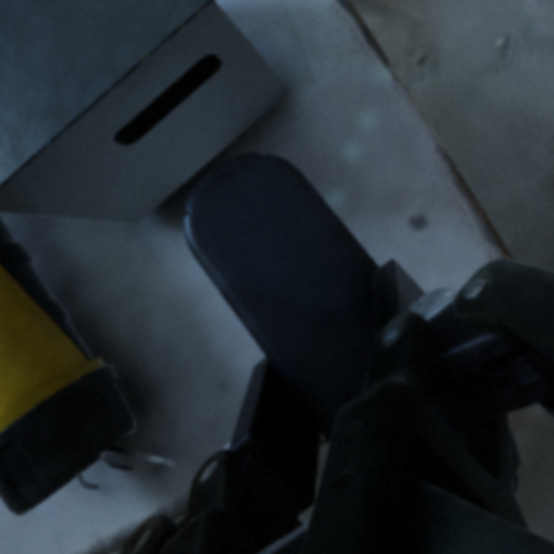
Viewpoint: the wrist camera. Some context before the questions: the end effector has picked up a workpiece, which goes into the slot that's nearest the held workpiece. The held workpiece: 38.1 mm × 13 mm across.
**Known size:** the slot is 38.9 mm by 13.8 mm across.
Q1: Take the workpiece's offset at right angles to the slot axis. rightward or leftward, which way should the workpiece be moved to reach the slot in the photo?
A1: rightward

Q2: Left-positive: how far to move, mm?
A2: -2.0 mm

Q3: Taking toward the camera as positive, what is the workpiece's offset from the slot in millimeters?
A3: -3.8 mm

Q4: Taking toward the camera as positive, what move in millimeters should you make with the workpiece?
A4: 3.8 mm

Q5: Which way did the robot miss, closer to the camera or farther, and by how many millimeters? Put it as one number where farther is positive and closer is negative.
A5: +3.8 mm
